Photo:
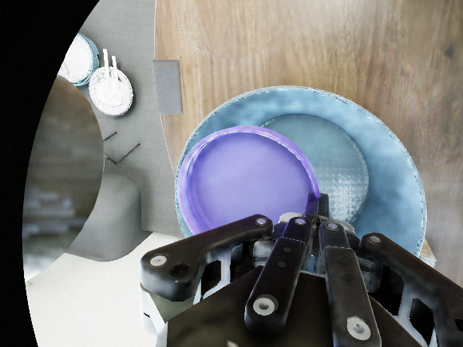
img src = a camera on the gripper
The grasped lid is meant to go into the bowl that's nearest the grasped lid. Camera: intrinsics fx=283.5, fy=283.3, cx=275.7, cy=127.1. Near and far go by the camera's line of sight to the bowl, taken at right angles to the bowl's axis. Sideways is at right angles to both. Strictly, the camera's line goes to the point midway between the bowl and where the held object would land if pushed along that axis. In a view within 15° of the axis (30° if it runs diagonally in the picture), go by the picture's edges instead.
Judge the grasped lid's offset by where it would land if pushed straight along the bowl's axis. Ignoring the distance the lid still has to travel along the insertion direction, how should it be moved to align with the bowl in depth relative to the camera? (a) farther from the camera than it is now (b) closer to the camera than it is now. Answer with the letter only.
a

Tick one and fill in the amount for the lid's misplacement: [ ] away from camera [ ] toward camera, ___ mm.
Toward camera, 5 mm

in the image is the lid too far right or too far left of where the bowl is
too far left
